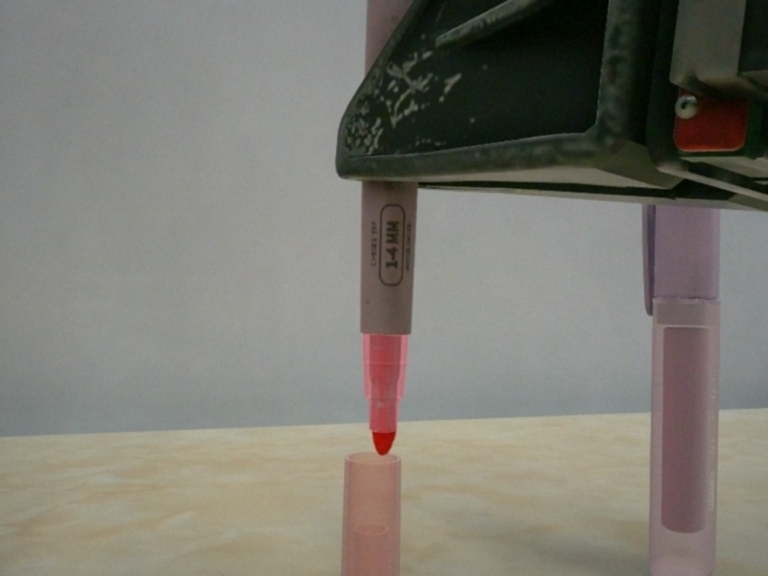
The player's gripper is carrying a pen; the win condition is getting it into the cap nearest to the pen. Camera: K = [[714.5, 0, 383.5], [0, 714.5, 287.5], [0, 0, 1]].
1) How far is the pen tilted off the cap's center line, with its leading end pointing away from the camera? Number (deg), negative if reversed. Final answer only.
0

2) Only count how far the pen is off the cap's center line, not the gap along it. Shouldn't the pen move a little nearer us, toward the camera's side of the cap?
No

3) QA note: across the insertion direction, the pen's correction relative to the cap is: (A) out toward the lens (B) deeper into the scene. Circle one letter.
B

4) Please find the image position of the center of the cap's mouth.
(373, 457)

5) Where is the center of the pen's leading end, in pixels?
(382, 455)

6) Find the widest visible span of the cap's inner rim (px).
49

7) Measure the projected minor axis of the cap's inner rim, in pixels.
11

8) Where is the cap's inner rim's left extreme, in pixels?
(348, 456)

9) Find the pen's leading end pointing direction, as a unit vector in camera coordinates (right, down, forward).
[-0.03, 1.00, -0.01]

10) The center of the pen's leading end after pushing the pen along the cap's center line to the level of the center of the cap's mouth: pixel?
(382, 463)

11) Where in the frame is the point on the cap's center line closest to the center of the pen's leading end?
(373, 449)
